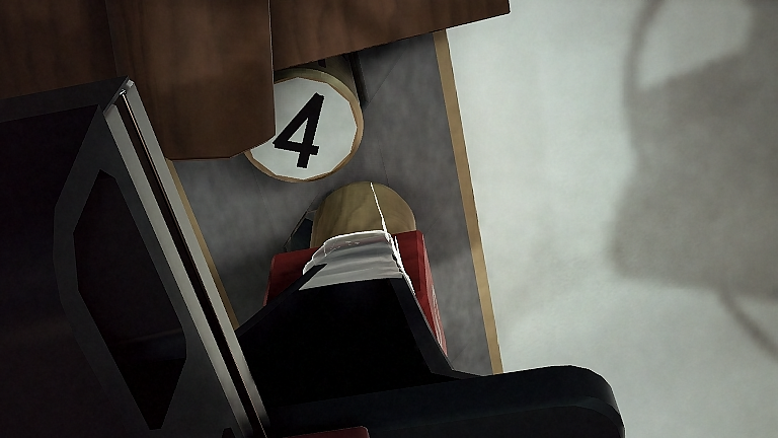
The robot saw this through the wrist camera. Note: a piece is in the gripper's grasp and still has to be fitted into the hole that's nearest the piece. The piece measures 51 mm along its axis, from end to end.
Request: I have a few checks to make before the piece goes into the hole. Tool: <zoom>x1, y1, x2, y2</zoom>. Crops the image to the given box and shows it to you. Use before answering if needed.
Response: <zoom>150, 0, 520, 370</zoom>
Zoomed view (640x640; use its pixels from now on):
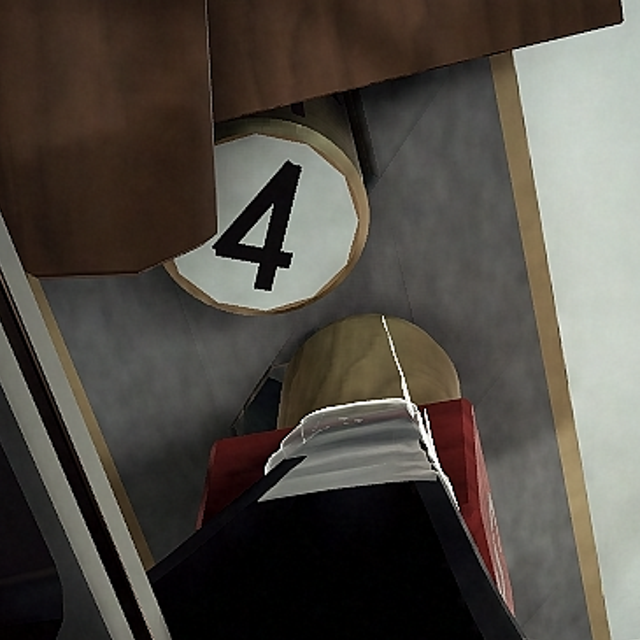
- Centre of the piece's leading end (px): (371, 379)
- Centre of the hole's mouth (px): (336, 439)
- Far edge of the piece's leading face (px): (381, 444)
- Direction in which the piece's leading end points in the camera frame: [-0.01, -0.54, 0.84]
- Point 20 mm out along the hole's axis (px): (348, 528)
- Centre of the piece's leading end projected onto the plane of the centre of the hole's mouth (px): (369, 370)
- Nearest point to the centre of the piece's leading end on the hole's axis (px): (337, 449)

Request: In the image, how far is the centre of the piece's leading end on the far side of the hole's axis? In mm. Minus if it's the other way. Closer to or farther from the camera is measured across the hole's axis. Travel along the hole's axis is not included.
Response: -11

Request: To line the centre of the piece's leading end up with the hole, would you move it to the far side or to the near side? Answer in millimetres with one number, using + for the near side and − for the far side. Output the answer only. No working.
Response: -11

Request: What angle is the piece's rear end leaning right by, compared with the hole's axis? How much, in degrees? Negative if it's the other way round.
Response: -7

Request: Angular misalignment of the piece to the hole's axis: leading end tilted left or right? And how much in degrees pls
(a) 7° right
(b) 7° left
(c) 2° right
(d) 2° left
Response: a
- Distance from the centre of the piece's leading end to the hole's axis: 12 mm
